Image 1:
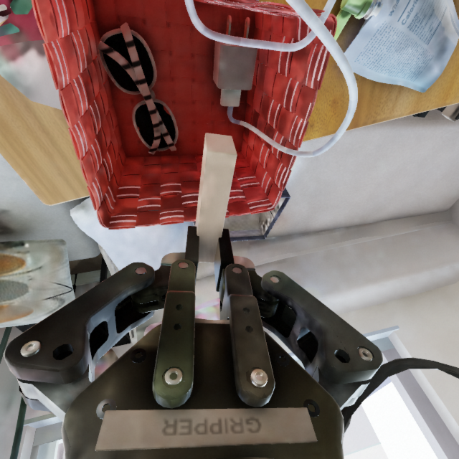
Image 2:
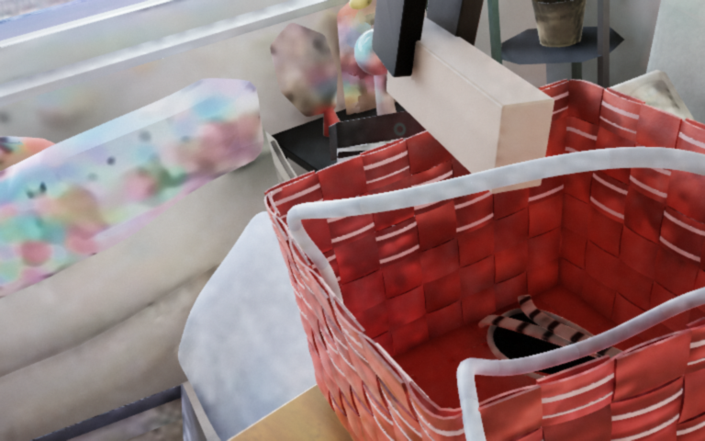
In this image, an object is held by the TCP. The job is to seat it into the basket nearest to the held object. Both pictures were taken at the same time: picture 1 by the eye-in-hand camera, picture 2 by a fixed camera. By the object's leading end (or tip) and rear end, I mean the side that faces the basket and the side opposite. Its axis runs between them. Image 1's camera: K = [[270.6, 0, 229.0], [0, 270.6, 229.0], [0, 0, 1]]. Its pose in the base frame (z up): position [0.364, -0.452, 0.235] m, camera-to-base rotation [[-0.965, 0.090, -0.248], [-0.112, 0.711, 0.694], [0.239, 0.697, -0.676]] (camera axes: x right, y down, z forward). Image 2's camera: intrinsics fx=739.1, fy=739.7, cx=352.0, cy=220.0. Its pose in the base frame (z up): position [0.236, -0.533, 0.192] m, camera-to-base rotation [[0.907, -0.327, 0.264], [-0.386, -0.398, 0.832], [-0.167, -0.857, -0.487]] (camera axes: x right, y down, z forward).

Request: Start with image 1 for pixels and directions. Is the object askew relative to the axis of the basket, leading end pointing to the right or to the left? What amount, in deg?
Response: right, 6°
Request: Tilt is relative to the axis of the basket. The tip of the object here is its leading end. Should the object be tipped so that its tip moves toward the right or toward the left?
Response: Its tip should move toward the left.
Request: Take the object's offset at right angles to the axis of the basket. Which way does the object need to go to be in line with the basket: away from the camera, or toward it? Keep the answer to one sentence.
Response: It needs to go toward the camera.
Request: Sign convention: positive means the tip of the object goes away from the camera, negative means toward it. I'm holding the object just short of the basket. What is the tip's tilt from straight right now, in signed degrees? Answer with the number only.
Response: 8
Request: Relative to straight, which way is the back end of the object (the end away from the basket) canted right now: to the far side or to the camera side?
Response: Camera side
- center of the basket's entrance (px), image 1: (198, 135)
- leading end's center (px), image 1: (210, 192)
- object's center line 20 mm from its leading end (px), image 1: (212, 211)
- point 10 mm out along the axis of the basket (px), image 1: (200, 143)
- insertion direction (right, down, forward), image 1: [-0.24, -0.70, 0.68]
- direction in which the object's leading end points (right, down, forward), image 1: [-0.10, -0.63, 0.77]
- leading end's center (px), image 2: (454, 133)
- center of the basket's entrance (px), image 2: (530, 218)
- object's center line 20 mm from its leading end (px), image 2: (459, 69)
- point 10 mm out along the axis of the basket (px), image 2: (528, 187)
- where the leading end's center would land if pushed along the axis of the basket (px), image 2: (460, 187)
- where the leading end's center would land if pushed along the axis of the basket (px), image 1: (205, 176)
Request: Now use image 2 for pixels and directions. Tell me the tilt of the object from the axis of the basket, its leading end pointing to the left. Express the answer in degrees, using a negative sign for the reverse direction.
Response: 10
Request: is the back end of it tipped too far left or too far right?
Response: right
